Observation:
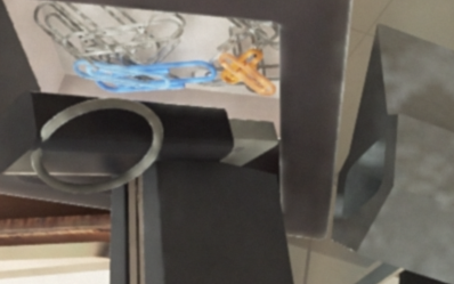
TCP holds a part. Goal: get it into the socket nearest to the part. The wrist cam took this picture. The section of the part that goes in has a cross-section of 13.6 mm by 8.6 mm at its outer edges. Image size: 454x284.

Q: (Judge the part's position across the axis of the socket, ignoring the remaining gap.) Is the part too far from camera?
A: No
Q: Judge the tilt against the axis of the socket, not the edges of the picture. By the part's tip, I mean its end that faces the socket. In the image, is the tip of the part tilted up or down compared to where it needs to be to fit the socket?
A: up
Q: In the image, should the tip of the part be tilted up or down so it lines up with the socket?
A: down
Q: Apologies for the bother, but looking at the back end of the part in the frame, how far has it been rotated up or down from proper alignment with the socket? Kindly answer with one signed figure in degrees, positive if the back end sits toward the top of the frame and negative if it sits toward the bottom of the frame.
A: -11°
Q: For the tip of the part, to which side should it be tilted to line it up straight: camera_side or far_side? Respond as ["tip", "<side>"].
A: ["tip", "camera_side"]
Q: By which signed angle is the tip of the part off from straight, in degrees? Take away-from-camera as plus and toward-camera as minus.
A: +32°
